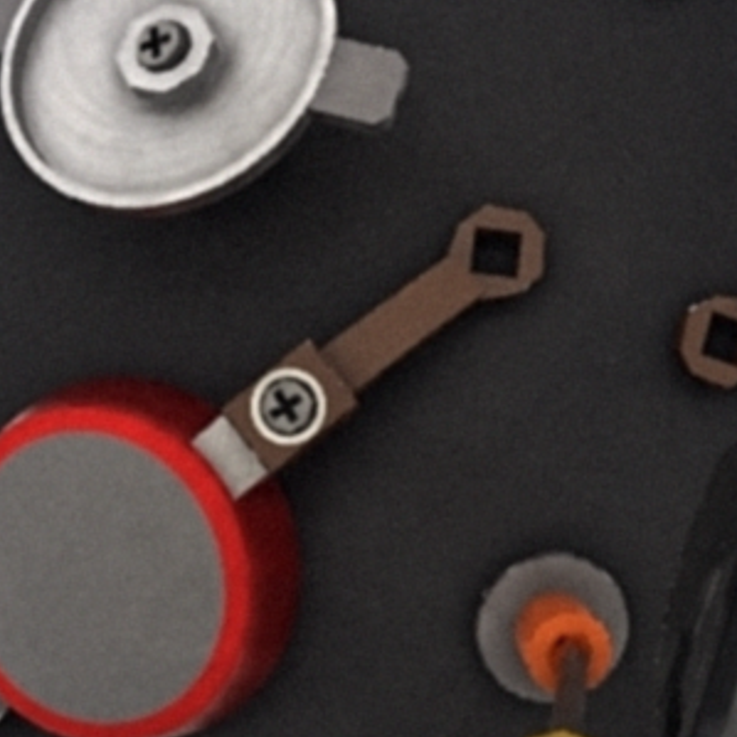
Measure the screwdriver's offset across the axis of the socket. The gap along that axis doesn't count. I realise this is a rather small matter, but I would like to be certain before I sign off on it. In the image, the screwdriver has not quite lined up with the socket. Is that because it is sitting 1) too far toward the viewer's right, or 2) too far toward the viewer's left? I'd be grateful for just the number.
1
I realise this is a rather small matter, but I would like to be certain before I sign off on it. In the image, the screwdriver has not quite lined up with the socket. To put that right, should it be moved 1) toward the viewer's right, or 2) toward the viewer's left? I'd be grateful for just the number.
2
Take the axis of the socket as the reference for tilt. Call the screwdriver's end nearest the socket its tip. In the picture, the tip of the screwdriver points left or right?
right
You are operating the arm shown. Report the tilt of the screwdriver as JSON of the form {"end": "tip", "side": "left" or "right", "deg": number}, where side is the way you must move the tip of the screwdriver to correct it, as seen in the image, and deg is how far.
{"end": "tip", "side": "left", "deg": 13}
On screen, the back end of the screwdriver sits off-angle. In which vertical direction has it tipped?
Down
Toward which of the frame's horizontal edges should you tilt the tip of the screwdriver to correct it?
Toward the bottom edge
